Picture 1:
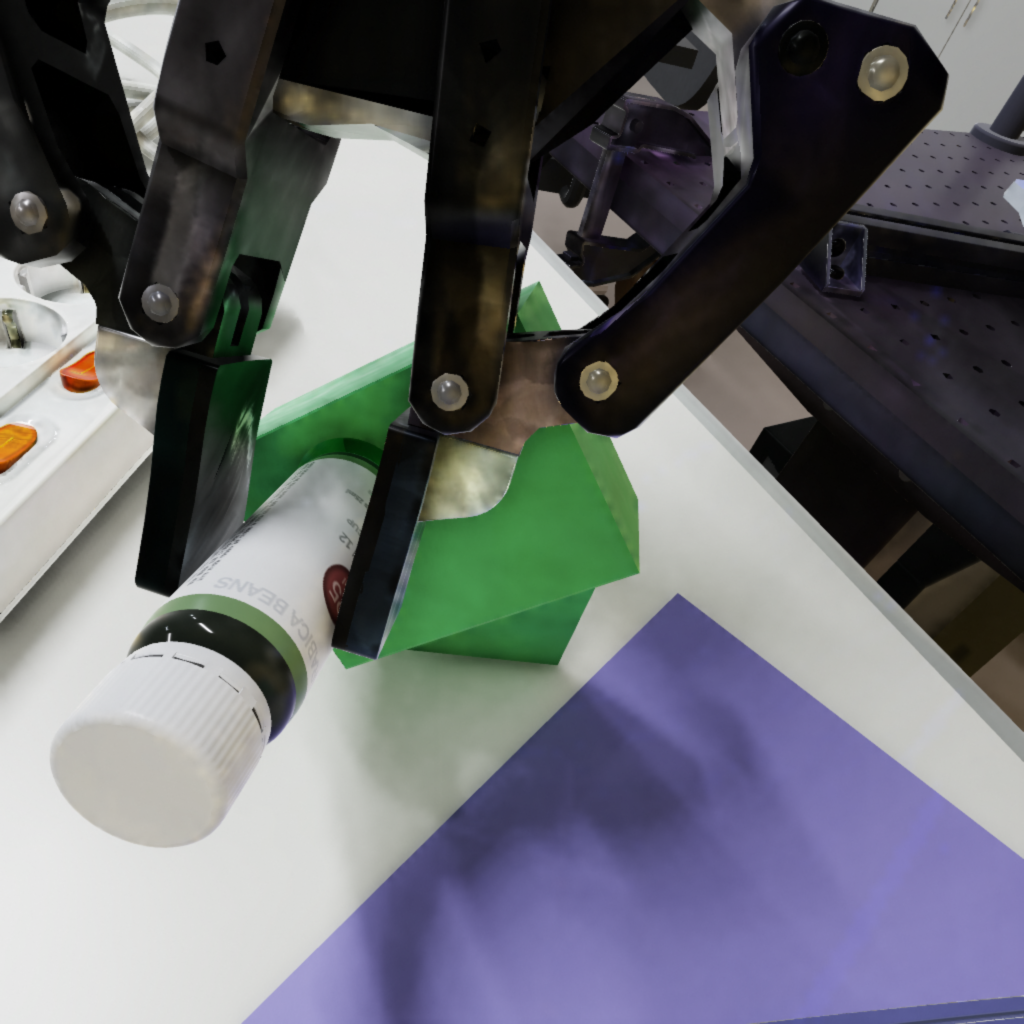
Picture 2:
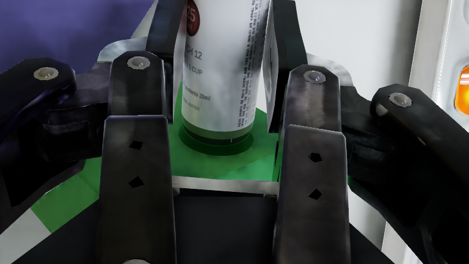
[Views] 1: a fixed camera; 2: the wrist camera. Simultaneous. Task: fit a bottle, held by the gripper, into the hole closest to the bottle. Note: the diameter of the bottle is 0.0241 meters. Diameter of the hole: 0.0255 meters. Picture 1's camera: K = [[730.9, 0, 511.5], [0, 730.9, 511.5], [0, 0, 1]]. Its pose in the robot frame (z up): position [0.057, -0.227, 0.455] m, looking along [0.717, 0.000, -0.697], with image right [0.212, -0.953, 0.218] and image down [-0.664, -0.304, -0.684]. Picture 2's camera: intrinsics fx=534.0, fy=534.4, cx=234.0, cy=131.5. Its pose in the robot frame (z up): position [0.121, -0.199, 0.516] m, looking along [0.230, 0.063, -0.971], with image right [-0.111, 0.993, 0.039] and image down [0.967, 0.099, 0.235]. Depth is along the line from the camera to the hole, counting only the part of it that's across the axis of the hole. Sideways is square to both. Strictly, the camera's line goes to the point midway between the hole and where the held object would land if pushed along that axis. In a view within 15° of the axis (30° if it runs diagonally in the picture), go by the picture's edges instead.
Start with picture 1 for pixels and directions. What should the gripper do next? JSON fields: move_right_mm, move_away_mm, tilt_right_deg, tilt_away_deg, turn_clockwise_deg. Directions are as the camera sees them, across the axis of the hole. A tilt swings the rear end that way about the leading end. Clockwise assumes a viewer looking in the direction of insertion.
{"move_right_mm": -0.3, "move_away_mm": -0.5, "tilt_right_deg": 0, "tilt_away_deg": 2, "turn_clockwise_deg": 0}
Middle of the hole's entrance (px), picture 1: (353, 494)
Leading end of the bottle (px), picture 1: (350, 499)
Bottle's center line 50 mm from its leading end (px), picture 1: (245, 638)
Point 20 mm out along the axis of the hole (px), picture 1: (317, 539)
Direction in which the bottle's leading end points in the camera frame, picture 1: [0.11, -0.43, 0.90]
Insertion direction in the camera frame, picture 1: [0.14, -0.45, 0.88]
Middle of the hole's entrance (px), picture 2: (216, 135)
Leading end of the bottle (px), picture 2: (216, 130)
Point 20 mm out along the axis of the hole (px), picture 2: (222, 81)
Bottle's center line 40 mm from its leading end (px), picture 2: (227, 15)
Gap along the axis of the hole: 1.6 mm
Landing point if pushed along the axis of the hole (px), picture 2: (216, 134)
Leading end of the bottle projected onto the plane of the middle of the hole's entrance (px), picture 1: (352, 496)
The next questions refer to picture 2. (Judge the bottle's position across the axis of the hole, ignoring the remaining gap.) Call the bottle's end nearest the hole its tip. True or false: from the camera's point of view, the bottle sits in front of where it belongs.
False
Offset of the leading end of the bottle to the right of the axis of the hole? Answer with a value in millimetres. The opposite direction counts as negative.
0.0
